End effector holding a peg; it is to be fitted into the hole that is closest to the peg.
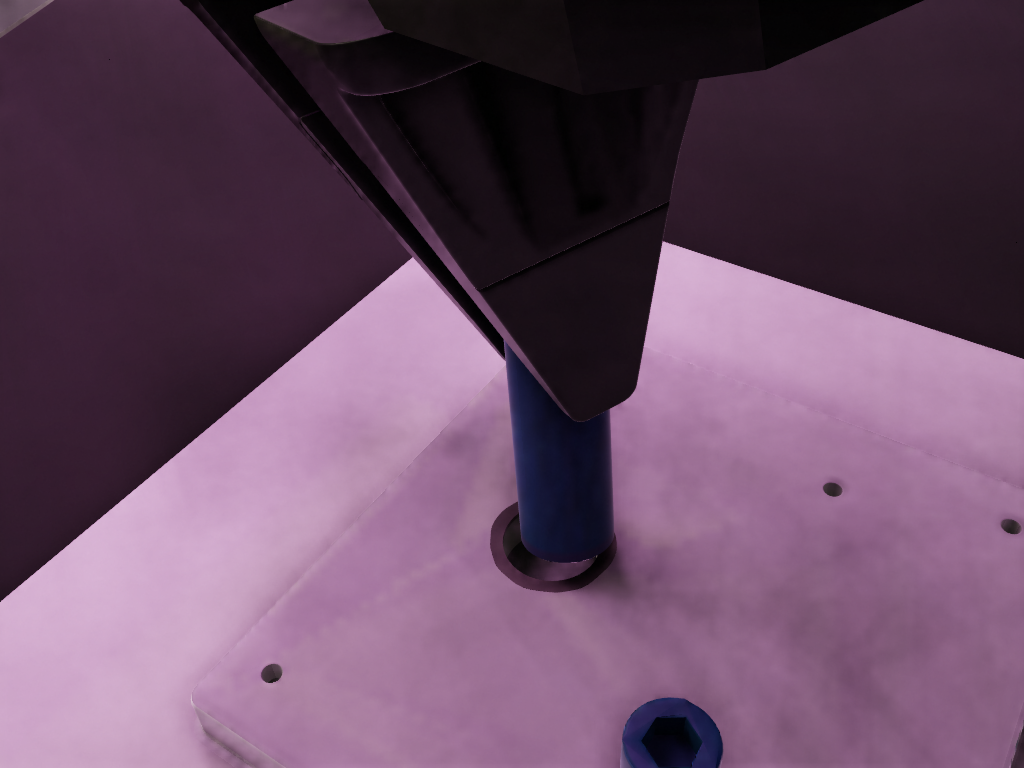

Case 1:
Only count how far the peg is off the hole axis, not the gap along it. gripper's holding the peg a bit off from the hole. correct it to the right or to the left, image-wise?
to the left
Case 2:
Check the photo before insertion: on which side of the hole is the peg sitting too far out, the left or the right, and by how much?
The right, 3 mm
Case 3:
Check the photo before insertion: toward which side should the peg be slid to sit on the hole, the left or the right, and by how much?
The left, 3 mm
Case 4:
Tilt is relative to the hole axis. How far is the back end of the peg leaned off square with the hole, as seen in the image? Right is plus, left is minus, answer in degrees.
-3°
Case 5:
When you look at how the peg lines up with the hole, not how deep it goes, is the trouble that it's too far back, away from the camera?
No
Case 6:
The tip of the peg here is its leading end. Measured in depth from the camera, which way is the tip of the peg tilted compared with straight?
Toward the camera
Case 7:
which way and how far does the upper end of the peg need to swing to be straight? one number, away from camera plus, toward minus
-14°
